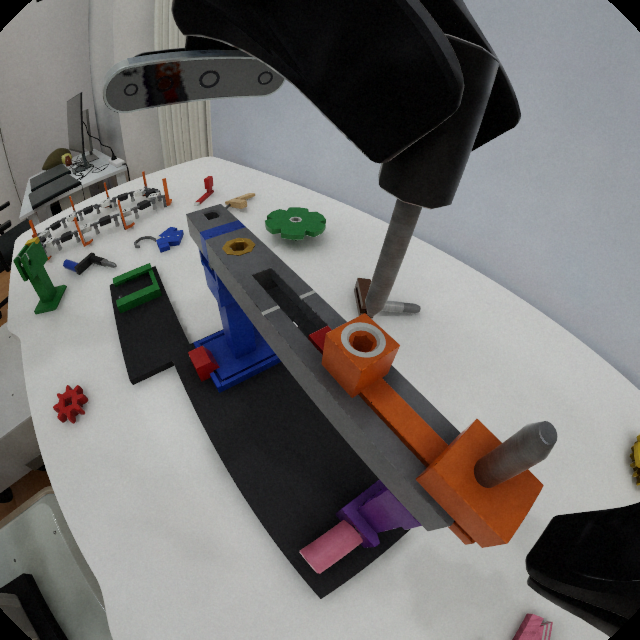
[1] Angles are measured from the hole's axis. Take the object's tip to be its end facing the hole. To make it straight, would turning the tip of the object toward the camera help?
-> Yes

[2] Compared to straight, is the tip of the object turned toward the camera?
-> No

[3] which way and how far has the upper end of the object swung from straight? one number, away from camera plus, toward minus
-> -2.0°

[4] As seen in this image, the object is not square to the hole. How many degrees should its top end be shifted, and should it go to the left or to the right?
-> 3.4 degrees, to the left
